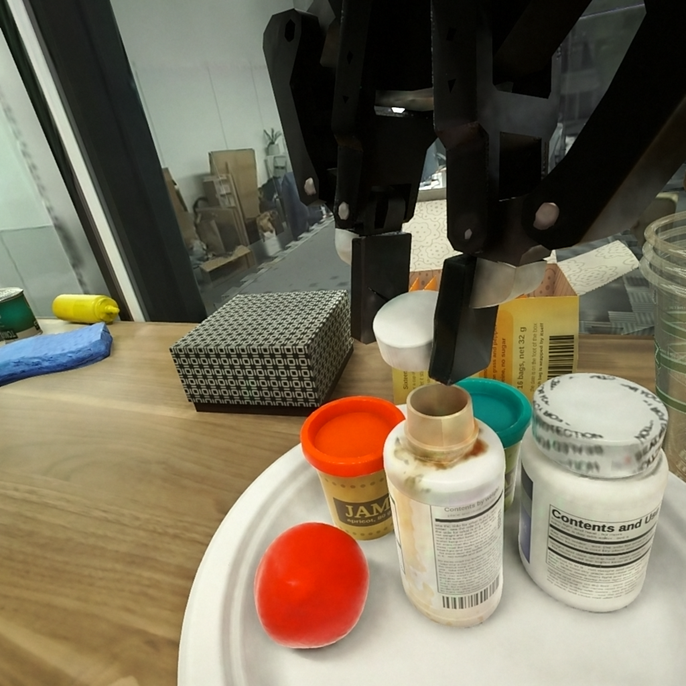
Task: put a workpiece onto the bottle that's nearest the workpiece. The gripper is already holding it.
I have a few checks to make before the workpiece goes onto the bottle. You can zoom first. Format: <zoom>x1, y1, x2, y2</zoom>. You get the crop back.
<zoom>310, 260, 510, 460</zoom>
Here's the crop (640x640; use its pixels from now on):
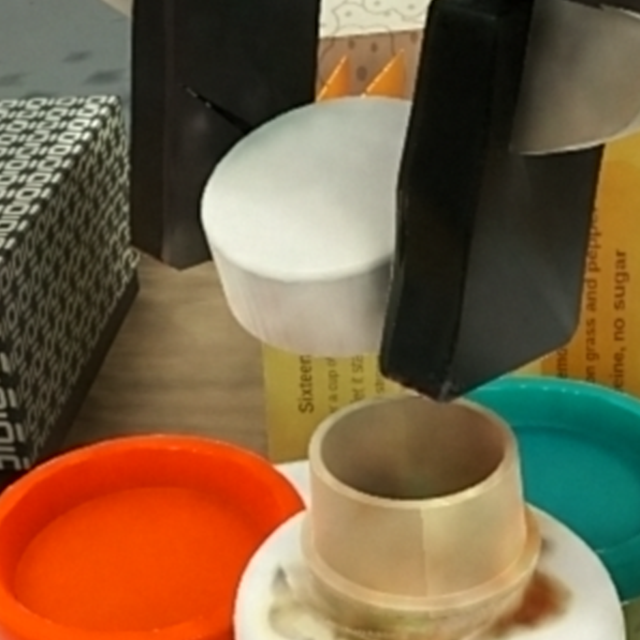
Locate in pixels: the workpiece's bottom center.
x=354, y=260
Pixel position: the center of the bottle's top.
x=411, y=444
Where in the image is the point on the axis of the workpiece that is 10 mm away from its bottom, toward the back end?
x=334, y=188
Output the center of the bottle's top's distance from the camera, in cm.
14.7 cm
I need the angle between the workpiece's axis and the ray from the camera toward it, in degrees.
46.9
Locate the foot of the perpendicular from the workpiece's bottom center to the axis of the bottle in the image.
x=401, y=280
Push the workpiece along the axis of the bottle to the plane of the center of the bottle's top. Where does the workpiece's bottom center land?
x=366, y=420
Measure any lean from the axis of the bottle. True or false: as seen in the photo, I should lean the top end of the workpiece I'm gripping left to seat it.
False
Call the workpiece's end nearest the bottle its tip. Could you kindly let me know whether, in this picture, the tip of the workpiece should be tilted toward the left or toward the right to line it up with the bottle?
The tip should be tilted toward the left.
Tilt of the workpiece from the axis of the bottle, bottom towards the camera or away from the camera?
away
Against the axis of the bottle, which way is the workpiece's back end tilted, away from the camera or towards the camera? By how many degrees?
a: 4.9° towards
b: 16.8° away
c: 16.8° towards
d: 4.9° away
c
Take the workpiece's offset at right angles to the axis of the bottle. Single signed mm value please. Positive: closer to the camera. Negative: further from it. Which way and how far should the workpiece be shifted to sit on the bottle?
5.0
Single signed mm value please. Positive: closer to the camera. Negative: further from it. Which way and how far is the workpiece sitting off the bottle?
-5.0
